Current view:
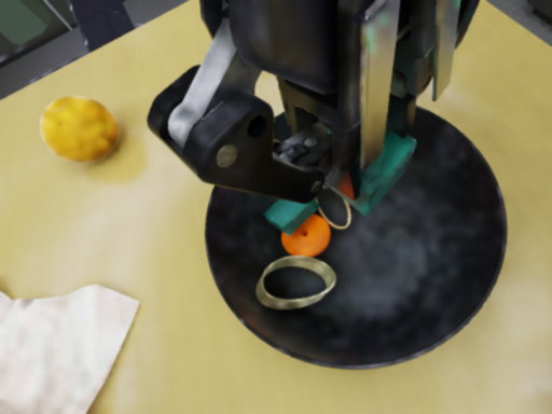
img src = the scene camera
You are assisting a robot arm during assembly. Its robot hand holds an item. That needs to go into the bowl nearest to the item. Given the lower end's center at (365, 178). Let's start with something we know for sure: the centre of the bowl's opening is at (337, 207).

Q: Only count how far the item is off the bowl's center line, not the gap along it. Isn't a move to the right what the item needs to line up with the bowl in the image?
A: No
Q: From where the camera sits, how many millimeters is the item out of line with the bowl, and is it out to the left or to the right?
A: 17.1 mm, to the right
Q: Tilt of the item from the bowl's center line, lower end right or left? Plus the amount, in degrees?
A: Left, 2.0°
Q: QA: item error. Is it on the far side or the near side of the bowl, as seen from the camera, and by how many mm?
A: Far side, 15.5 mm
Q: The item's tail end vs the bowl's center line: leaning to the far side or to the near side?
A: Near side
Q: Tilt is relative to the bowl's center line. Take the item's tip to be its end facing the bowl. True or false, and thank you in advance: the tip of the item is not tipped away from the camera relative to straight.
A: False
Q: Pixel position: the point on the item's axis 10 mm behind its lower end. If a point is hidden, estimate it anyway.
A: (366, 171)
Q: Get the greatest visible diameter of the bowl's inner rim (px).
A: 294 px
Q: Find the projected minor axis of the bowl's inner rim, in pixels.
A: 265 px
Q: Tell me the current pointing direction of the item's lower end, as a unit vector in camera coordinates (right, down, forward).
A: [0.21, 0.29, 0.93]
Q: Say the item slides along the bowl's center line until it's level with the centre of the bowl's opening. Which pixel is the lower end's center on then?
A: (365, 181)
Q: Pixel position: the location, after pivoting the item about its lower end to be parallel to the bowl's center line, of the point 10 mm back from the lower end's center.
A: (365, 169)
